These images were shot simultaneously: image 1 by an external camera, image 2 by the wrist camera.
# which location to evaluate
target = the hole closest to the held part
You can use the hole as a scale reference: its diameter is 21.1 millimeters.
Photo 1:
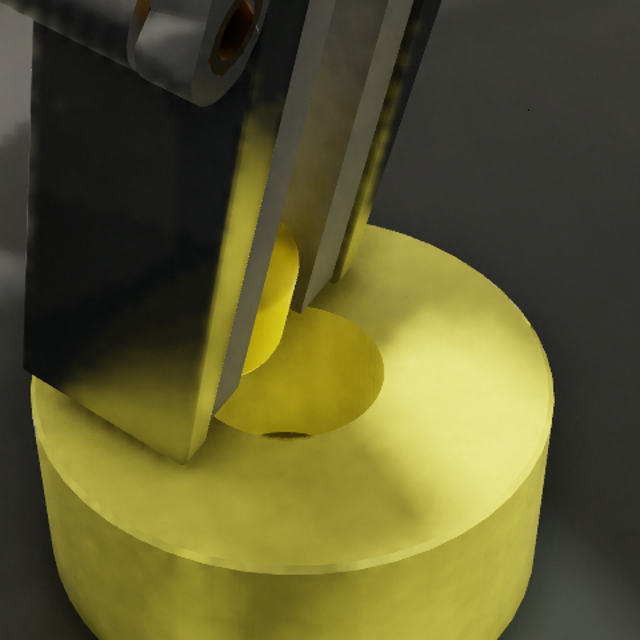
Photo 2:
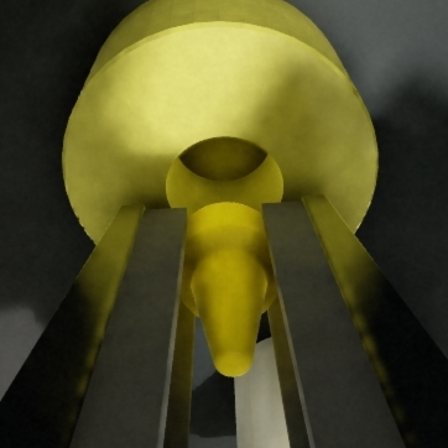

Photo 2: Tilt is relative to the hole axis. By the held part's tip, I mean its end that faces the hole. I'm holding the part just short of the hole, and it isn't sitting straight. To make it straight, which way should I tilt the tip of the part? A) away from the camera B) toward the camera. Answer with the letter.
B
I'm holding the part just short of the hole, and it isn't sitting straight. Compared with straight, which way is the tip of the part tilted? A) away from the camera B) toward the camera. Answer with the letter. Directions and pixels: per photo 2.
A
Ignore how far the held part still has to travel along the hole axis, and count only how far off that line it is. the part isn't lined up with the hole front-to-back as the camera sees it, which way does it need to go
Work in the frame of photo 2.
forward, toward the camera
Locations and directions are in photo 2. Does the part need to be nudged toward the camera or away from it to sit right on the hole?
Toward it
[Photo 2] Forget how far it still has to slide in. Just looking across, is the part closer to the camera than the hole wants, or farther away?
farther away
